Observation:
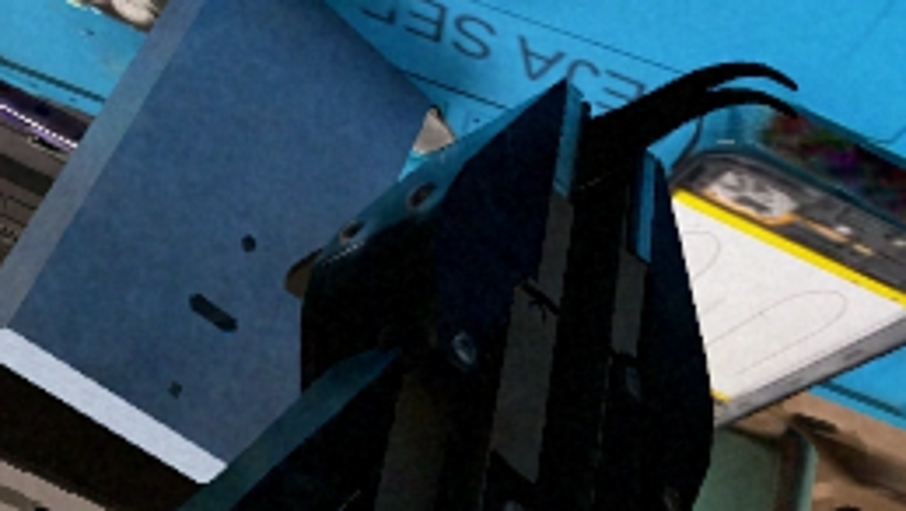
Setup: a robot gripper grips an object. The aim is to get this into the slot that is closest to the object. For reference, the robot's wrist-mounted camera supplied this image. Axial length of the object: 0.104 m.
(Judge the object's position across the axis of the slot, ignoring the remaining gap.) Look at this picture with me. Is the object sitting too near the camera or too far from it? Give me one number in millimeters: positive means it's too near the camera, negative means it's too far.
-2.6 mm
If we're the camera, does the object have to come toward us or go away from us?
toward us
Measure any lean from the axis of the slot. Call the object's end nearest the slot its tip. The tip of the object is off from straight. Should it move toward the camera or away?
away
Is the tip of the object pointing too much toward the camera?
Yes
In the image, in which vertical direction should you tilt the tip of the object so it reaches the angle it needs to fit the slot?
Up
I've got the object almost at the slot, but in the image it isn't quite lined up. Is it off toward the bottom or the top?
top
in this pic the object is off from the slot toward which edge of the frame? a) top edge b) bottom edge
a
